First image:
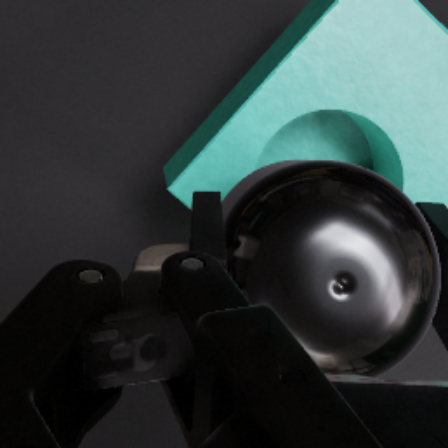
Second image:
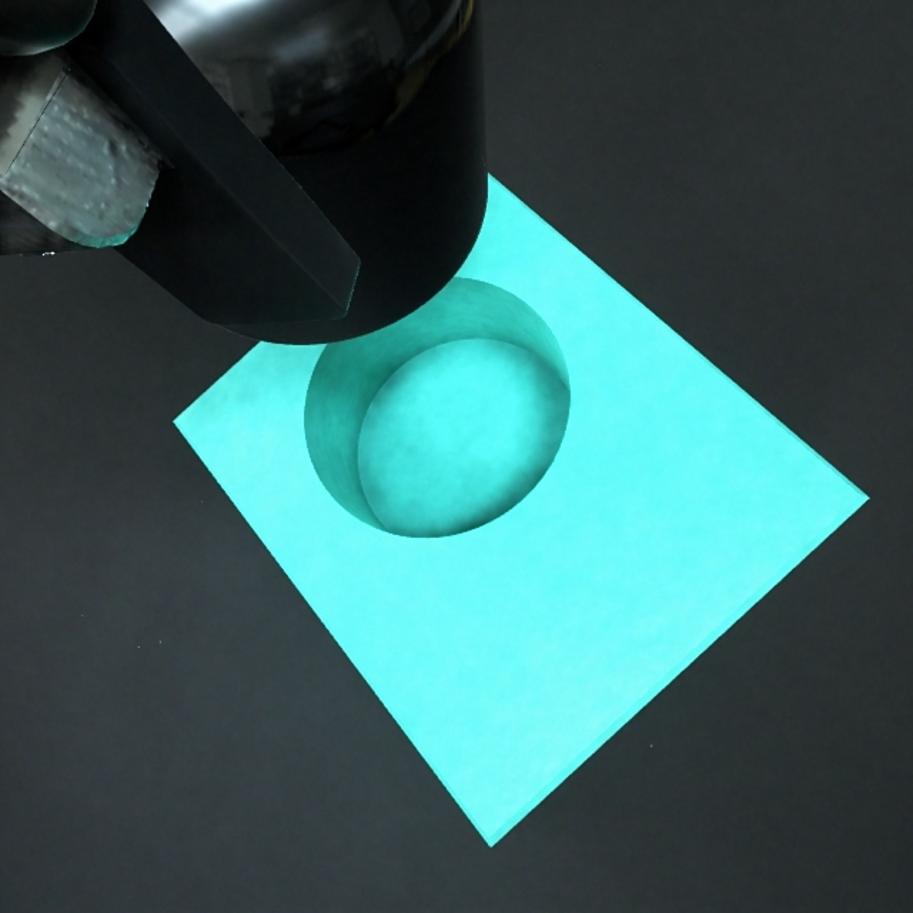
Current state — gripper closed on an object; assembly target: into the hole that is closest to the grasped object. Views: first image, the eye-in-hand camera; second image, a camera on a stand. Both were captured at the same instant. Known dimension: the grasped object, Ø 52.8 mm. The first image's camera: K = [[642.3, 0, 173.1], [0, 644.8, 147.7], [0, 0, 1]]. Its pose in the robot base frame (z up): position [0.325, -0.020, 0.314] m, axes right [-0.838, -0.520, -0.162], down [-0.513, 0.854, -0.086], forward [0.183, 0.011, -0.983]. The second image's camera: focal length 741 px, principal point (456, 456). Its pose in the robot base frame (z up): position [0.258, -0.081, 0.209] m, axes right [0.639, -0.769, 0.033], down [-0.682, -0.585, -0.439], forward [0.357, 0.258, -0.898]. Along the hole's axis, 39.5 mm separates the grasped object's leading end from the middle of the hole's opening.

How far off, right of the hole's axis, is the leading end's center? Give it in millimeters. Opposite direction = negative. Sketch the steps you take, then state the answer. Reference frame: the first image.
Leading end at (299, 251), hole at (328, 186)
Gap along the axis ≈ 39.5 mm
Pushed straight in, it lands at (271, 216)
Its miss has a component of 56.0 px left
Scale that way ≈ 2.84 px/mm
Offset = 56.0 / 2.84 = 19.7 mm
=> -19.7

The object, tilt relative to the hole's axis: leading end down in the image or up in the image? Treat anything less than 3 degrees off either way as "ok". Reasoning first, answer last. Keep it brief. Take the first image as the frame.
Leading end at (299, 251)
50 mm back along its center line: (339, 283)
If it were straight, that would be at (357, 325)
The difference has a component of 40.3 px up in the image
At about 4.54 px/mm, that's 40.3 / 4.54 = 8.9 mm
Its rear end leans asin(8.9 / 50) = 10° that way, so its leading end points down in the image
=> down

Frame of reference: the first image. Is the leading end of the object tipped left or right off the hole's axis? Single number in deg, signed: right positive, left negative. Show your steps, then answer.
Leading end at (299, 251)
50 mm back along its center line: (339, 283)
If it were straight, that would be at (357, 325)
The difference has a component of 18.1 px left
At about 4.68 px/mm, that's 18.1 / 4.68 = 3.9 mm
Its rear end leans asin(3.9 / 50) = 4° that way, so its leading end points right
=> 4

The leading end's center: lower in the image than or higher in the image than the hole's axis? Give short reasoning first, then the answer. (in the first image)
Leading end at (299, 251), hole at (328, 186)
Gap along the axis ≈ 39.5 mm
Pushed straight in, it lands at (271, 216)
Its miss has a component of 29.5 px down in the image
Scale that way ≈ 2.81 px/mm
Offset = 29.5 / 2.81 = 10.5 mm
=> lower
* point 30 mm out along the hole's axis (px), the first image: (357, 207)
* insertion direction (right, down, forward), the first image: [-0.05, -0.15, 0.99]
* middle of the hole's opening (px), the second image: (431, 401)
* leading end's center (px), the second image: (316, 192)
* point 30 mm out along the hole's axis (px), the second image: (381, 337)
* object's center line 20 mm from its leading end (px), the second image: (281, 89)
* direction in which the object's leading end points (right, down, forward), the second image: [0.05, 0.32, 0.95]
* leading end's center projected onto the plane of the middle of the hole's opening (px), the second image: (395, 307)

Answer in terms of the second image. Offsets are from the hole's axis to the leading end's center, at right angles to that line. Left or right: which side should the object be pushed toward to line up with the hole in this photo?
right

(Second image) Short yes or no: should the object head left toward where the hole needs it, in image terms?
No
